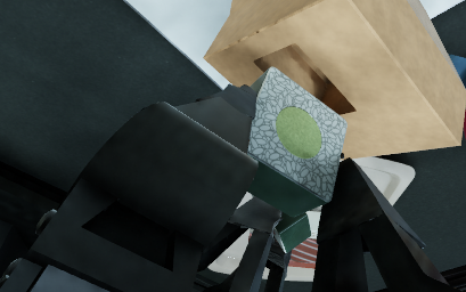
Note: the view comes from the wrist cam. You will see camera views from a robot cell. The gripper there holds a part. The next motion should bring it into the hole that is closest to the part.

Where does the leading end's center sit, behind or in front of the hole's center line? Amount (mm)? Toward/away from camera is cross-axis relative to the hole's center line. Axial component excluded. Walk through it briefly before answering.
Leading end at (295, 105), hole at (305, 86)
Gap along the axis ≈ 13.4 mm
Pushed straight in, it lands at (306, 80)
Its miss has a component of 6.1 px toward the viewer
Scale that way ≈ 1.51 px/mm
Offset = 6.1 / 1.51 = 4.0 mm
Answer: 4.0 mm in front
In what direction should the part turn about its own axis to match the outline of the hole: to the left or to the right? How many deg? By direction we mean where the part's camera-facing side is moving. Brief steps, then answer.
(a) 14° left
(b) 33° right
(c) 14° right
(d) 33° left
Across its leading end, its midline runs from (257, 78) to (331, 131)
Matched to the hole, that would run from (264, 73) to (323, 135)
So it's rolled about 14° to the left
Answer: c
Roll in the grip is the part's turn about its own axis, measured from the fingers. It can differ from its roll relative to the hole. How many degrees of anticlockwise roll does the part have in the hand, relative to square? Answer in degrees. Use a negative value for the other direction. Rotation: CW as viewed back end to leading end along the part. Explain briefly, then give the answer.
Across its leading end, its midline runs from (257, 78) to (331, 131)
Square in the fingers, that would run from (257, 77) to (330, 132)
So it's rolled about 2° anticlockwise
Answer: +2
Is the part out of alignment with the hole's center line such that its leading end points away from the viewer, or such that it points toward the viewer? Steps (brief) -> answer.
If it were straight, the part would be seen about 56° from end-on
It's seen about 49° from end-on
Its back end leans 56 - 49 = 7° toward the viewer, so its leading end points away from the viewer
Answer: away
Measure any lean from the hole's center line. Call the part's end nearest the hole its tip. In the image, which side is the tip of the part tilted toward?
Left
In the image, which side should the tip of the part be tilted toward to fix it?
Right
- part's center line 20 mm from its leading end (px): (280, 146)
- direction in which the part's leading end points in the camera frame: [0.27, -0.72, 0.64]
